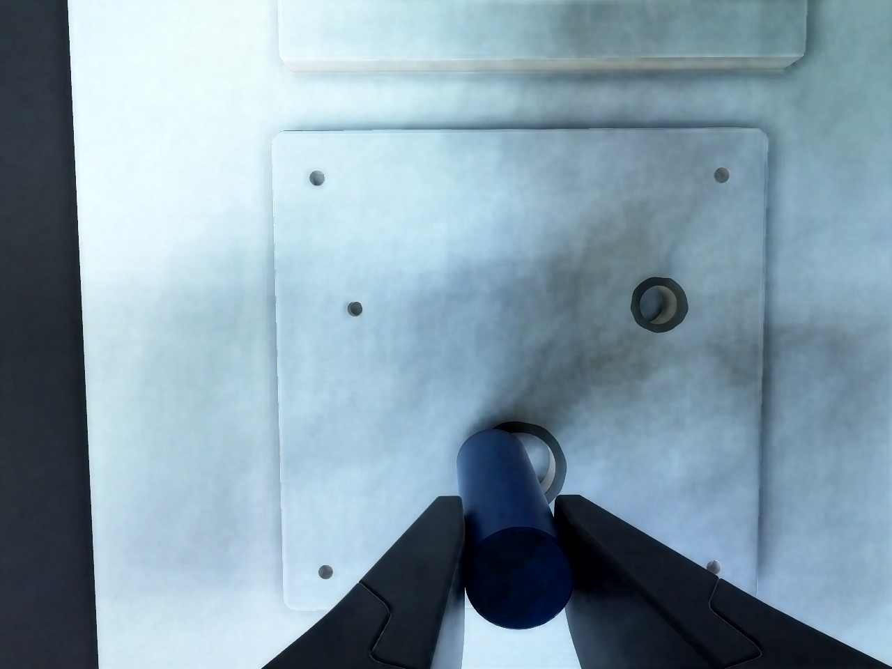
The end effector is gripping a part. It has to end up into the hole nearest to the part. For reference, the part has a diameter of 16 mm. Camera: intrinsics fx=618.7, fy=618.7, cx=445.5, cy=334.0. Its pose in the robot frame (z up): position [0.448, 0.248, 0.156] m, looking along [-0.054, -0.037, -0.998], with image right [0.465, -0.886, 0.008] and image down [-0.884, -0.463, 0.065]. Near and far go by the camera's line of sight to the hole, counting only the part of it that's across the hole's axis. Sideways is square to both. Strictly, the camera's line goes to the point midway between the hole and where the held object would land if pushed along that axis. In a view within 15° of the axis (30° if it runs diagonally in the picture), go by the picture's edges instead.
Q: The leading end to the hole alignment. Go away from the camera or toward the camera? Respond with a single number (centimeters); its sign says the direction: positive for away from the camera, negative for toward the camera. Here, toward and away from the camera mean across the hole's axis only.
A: 0.5
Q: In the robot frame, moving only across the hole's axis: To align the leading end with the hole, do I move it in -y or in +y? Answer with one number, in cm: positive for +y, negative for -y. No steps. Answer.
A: -0.7
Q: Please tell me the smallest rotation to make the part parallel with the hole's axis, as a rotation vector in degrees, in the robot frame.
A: [-2, 4, 0]
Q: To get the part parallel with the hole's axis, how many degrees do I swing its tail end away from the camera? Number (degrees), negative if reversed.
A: -4
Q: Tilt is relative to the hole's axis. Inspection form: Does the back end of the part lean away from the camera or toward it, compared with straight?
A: The back end leans 4° away from the camera.
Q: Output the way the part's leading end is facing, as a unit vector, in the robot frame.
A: [0.07, 0.03, -1.00]
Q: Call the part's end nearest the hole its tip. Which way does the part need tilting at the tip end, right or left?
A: Left
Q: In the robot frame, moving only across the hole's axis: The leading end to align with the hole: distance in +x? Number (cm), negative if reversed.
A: 0.1
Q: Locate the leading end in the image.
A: (492, 463)
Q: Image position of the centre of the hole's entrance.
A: (519, 469)
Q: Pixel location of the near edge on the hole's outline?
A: (506, 434)
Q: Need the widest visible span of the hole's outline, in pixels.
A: 75 px
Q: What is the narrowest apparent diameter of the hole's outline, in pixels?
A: 72 px
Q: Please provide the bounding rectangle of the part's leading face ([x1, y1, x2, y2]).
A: [456, 428, 528, 497]
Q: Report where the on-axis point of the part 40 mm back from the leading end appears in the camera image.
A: (512, 550)
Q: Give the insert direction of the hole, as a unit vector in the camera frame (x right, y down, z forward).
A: [-0.01, -0.06, 1.00]
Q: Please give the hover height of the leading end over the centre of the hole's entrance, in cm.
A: 0.4 cm
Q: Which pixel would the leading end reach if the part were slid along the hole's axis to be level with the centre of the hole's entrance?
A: (490, 458)
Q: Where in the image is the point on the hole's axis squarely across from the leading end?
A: (521, 474)
